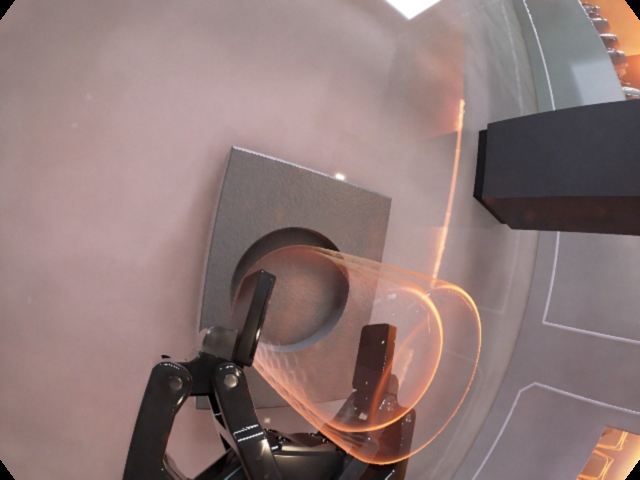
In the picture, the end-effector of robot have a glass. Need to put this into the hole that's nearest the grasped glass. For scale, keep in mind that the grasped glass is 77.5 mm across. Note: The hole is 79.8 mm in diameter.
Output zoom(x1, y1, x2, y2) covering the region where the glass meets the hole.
zoom(140, 100, 520, 480)
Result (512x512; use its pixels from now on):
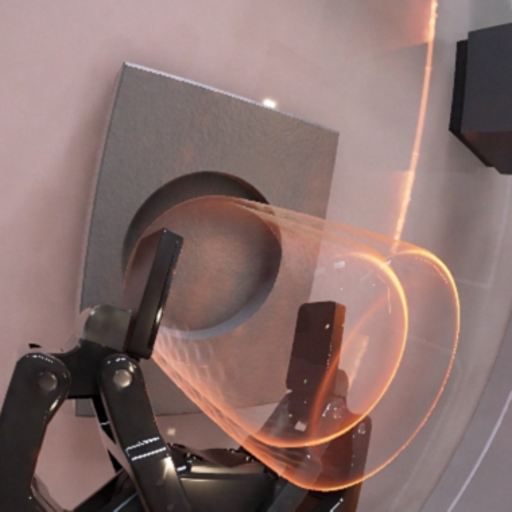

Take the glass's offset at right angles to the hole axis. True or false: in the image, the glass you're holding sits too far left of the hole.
True

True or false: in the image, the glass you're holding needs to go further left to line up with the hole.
False

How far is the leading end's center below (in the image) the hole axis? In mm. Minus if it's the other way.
+9

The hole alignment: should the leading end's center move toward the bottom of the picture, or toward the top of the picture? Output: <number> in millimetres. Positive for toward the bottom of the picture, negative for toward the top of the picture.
-9

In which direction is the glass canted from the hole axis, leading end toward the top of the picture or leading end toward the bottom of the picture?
Down

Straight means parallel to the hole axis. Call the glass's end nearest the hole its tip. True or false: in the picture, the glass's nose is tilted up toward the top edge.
False

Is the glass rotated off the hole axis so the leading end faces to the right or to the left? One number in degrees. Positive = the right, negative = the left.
-1
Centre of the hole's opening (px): (208, 259)
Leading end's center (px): (214, 287)
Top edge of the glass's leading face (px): (211, 195)
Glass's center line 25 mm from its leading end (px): (243, 304)
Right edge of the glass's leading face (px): (288, 273)
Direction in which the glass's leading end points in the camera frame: [-0.49, -0.01, 0.87]
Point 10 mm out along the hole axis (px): (218, 264)
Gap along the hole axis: 13 mm
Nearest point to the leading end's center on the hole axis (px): (221, 266)
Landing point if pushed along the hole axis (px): (202, 278)
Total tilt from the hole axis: 2°
